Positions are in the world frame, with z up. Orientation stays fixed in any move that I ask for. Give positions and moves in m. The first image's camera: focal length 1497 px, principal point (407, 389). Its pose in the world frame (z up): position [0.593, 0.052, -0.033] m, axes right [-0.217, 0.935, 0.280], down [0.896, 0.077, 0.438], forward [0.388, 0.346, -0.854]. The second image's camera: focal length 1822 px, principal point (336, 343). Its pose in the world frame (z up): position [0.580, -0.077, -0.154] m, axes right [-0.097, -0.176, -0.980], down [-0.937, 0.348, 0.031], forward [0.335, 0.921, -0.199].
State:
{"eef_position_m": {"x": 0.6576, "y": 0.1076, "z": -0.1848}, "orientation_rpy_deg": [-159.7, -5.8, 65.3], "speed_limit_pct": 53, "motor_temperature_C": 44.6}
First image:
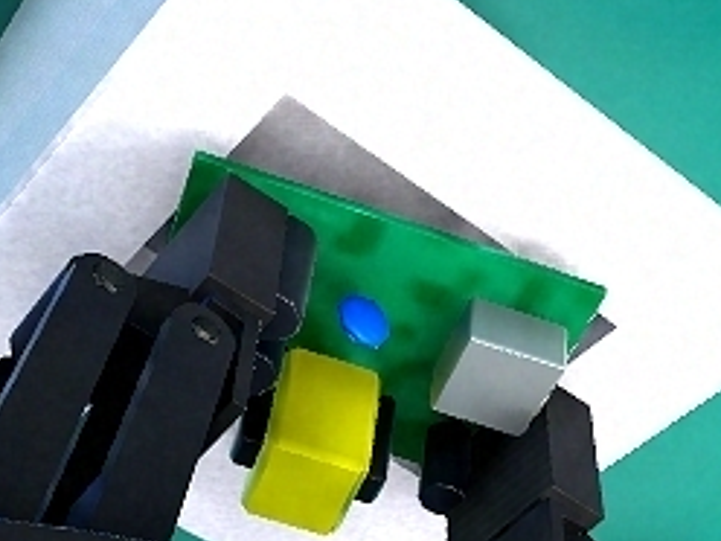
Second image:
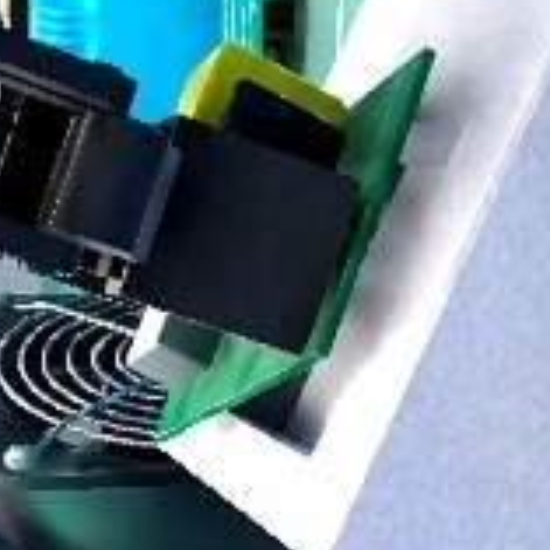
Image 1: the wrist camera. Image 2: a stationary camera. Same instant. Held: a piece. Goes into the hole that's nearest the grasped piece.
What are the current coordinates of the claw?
{"x": 0.6576, "y": 0.1076, "z": -0.1848}
